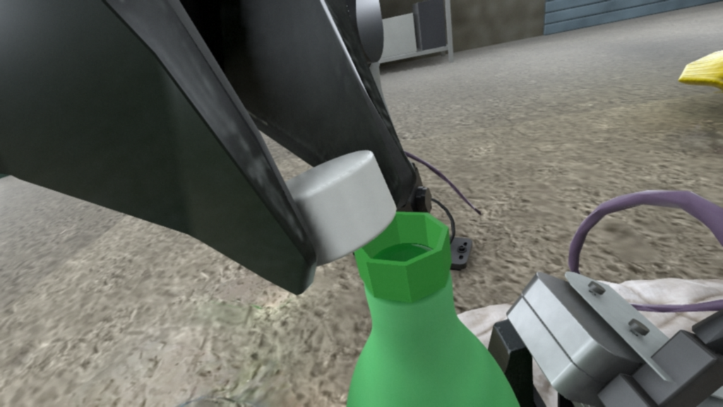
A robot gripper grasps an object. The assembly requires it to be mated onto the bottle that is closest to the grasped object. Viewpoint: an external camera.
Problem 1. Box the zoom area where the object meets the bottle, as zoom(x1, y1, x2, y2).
zoom(140, 7, 540, 407)
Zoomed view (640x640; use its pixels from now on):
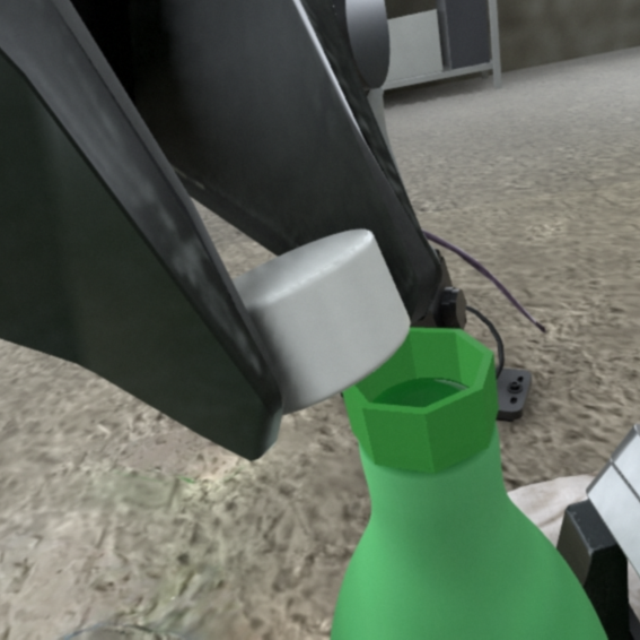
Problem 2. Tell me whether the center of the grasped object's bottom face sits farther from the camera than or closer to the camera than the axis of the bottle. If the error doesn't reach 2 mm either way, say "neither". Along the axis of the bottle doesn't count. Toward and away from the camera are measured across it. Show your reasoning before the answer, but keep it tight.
Bottom at (319, 361), bottle at (415, 365)
Gap along the axis ≈ 5.9 mm
Pushed straight on, it lands at (327, 393)
Its miss has a component of 9.0 px closer to the camera
Scale that way ≈ 3.61 px/mm
Offset = 9.0 / 3.61 = 2.5 mm
So: closer
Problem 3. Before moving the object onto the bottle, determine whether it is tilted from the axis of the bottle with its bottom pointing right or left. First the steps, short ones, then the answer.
Bottom at (319, 361)
10 mm back along its center line: (290, 303)
If it were straight, that would be at (304, 303)
The difference has a component of 14.8 px left
At about 6.97 px/mm, that's 14.8 / 6.97 = 2.1 mm
Its back end leans asin(2.1 / 10) = 12° that way, so its bottom points right
So: right
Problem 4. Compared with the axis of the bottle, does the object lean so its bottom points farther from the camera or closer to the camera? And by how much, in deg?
closer, 10°
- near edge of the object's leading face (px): (314, 408)
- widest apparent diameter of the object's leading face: 203 px
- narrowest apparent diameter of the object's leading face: 68 px
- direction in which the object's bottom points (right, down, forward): [0.40, 0.87, 0.28]
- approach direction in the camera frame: [0.19, 0.87, 0.46]
